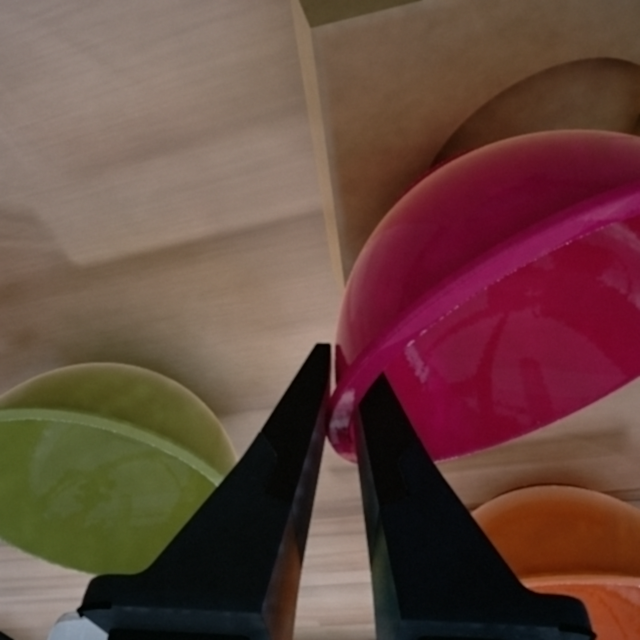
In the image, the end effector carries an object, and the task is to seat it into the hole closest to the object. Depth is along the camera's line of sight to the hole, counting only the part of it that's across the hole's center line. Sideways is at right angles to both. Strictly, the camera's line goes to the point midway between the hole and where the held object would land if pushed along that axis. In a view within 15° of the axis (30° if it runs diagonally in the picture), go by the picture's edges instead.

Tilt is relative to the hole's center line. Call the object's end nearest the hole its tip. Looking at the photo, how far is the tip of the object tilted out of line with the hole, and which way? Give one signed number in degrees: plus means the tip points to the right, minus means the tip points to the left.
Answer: -4°

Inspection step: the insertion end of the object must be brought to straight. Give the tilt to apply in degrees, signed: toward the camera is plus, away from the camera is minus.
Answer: -3°

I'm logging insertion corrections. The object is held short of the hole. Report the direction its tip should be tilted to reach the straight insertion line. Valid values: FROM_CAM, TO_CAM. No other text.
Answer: FROM_CAM

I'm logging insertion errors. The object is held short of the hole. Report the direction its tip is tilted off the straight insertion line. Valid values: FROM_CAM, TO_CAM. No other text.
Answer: TO_CAM

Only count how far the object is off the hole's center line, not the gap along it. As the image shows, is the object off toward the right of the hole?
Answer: No

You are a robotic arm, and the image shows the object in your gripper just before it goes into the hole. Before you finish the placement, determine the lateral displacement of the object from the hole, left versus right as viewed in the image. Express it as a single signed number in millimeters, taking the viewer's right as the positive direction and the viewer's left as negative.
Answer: -24 mm

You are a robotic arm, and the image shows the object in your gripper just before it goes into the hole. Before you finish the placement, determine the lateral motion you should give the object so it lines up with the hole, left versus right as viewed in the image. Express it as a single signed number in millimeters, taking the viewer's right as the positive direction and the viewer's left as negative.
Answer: +24 mm
